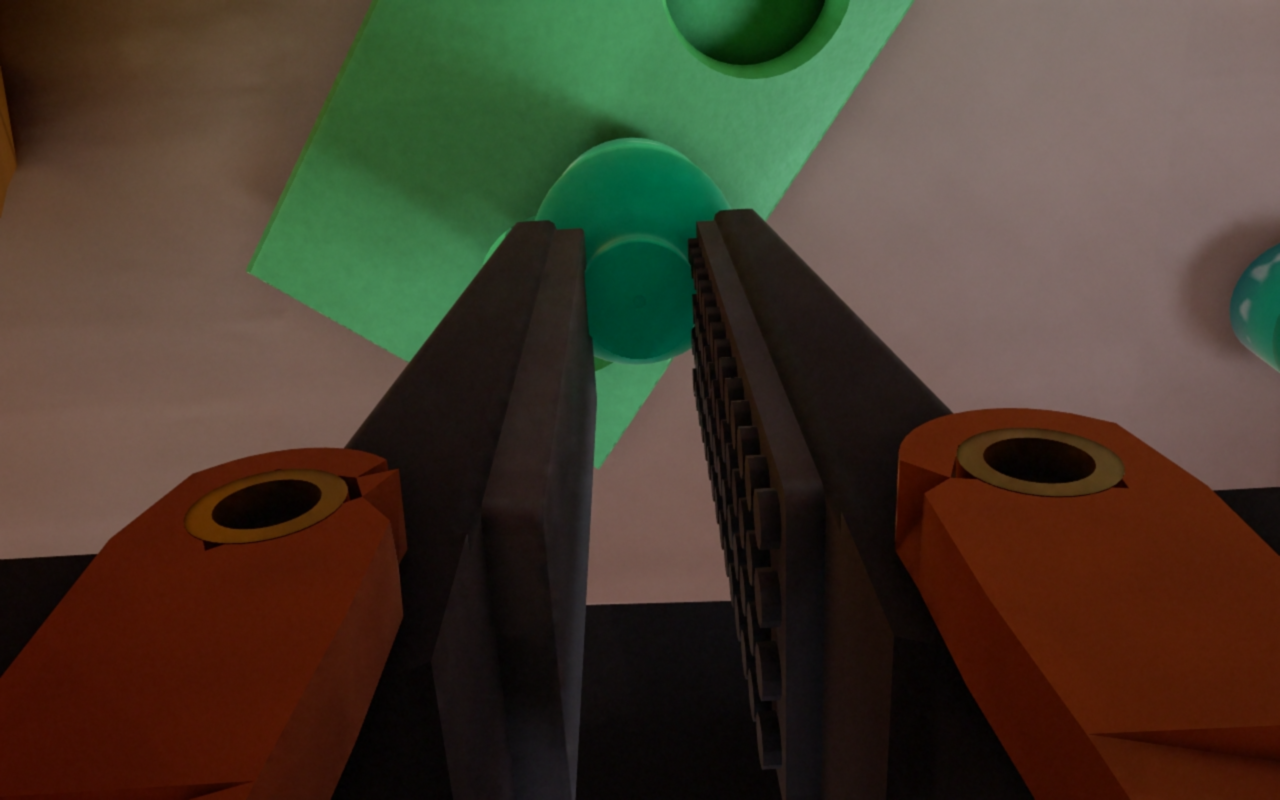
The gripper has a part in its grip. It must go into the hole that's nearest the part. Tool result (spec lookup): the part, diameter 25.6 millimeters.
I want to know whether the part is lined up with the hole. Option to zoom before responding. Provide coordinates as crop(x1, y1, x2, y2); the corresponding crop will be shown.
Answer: crop(360, 0, 910, 550)
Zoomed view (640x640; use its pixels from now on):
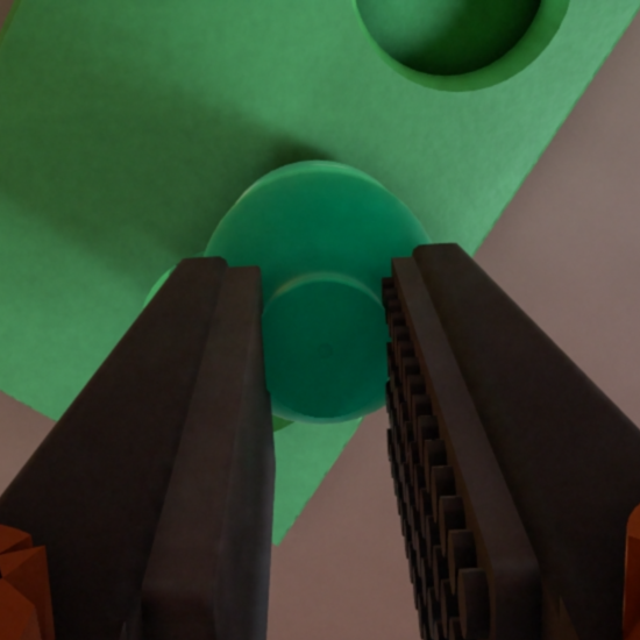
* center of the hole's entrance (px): (235, 345)
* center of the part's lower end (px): (316, 259)
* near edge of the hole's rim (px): (262, 251)
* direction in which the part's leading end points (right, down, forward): [-0.03, -0.36, 0.93]
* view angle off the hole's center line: 18°
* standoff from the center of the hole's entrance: 10.4 mm
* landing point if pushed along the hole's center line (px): (320, 241)

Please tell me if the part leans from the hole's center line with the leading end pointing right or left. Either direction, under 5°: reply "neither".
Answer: neither

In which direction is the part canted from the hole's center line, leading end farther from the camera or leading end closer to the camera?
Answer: farther

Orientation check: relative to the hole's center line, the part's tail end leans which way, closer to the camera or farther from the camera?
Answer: closer

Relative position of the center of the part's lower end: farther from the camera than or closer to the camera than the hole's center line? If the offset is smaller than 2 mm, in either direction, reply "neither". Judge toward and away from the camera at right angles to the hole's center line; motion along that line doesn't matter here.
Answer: closer

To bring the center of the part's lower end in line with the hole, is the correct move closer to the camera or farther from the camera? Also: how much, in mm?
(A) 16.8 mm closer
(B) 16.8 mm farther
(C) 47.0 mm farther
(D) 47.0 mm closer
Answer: B
